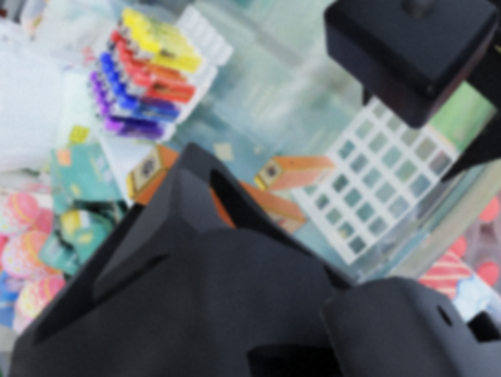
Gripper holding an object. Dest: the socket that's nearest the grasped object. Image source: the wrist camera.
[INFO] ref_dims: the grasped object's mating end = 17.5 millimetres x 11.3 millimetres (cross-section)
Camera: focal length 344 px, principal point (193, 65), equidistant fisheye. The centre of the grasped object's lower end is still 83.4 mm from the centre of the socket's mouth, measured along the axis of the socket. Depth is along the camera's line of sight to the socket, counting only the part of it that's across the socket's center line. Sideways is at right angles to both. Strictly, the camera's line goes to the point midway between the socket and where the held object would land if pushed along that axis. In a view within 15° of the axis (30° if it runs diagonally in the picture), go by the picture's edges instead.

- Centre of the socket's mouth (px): (347, 199)
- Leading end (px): (288, 223)
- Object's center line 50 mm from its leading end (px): (213, 198)
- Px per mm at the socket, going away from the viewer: 1.4
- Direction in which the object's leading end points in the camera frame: [0.72, 0.48, 0.49]
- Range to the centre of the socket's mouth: 24.0 cm
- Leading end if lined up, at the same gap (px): (284, 218)
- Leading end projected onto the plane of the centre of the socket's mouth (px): (350, 202)
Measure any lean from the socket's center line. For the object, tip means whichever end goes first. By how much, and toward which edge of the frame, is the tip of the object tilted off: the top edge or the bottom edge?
18° toward the bottom edge
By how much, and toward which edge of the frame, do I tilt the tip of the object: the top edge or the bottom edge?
18° toward the top edge
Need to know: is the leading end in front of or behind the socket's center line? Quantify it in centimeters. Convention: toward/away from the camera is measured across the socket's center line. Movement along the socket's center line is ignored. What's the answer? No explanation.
In front, 0.12 cm
